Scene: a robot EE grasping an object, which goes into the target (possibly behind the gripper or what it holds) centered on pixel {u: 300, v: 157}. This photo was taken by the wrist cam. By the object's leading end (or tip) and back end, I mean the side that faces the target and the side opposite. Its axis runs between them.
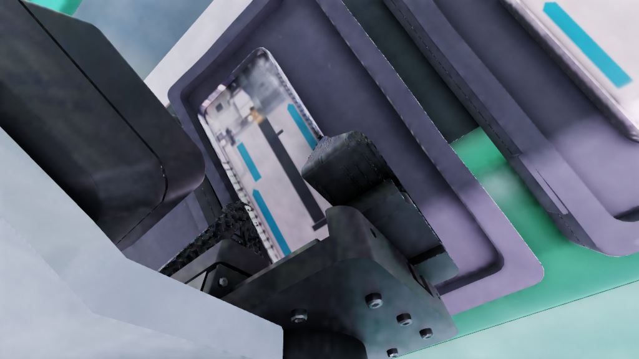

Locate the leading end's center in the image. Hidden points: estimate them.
(283, 171)
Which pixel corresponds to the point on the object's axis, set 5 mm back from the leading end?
(280, 171)
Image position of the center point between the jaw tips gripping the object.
(284, 177)
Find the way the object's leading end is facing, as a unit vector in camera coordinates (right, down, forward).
[0.35, 0.00, 0.94]
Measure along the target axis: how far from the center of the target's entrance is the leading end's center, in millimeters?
2.4 mm
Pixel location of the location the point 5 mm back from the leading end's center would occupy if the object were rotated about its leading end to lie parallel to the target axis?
(280, 171)
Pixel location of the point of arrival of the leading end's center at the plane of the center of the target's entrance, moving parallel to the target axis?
(285, 171)
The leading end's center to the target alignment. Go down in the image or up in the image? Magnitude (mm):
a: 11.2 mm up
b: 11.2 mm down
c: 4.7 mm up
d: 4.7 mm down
a
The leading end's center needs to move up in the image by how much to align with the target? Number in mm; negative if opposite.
11.2
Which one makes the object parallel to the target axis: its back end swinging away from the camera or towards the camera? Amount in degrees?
towards, 1°
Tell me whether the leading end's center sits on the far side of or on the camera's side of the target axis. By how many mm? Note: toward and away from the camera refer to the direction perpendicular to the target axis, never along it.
far side, 10.1 mm
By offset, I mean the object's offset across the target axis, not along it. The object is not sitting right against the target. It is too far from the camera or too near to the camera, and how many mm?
Too far from the camera, by 10.1 mm.
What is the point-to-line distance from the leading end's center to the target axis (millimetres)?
15.0 mm
